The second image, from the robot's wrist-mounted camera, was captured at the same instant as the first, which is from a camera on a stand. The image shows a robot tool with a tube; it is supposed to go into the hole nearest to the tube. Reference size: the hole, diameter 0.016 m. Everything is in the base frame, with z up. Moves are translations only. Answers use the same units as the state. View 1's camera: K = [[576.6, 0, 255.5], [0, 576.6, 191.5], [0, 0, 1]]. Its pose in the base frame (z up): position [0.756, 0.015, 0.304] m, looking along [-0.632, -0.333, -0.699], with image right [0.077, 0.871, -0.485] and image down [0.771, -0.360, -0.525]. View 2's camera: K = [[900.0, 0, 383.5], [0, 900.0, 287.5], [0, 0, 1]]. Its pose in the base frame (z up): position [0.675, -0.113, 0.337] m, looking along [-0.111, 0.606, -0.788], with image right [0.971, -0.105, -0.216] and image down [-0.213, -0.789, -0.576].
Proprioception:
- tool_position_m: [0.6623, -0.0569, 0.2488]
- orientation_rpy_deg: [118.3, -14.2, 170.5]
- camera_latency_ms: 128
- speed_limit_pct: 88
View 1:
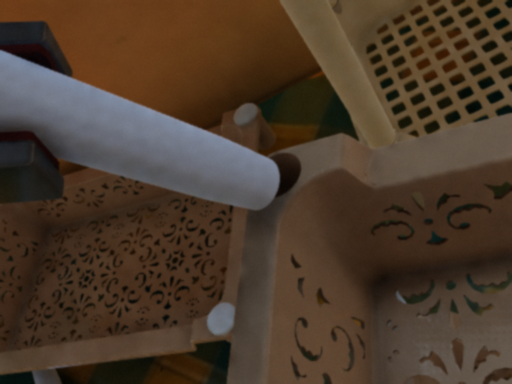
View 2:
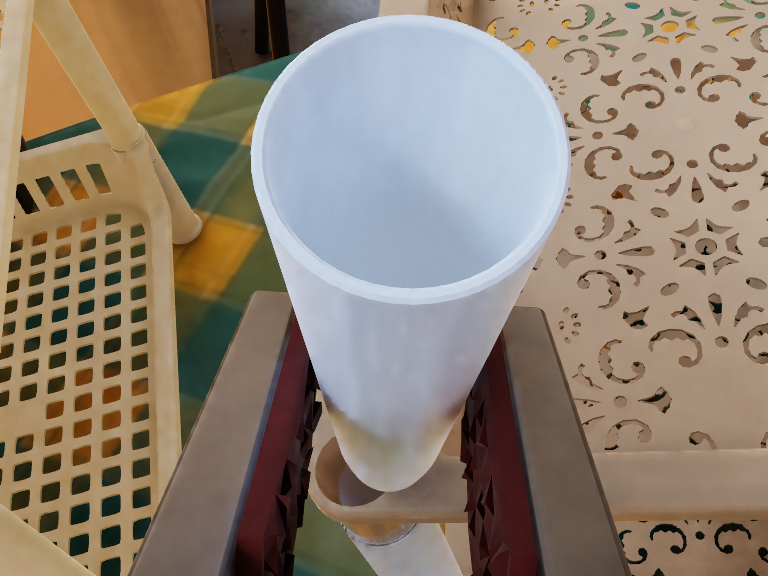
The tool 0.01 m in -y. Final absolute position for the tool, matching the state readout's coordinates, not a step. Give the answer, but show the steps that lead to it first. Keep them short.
Now at [0.6623, -0.0569, 0.2488]
Move by [0.0000, -0.0100, 0.0000]
x: 0.6623 + 0.0000 = 0.6623
y: -0.0569 - 0.0100 = -0.0669
z: 0.2488 + 0.0000 = 0.2488
So: [0.6623, -0.0669, 0.2488]

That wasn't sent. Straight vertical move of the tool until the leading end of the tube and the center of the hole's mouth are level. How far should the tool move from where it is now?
[0.0000, 0.0000, -0.0075]

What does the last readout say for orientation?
[118.3, -14.2, 170.5]
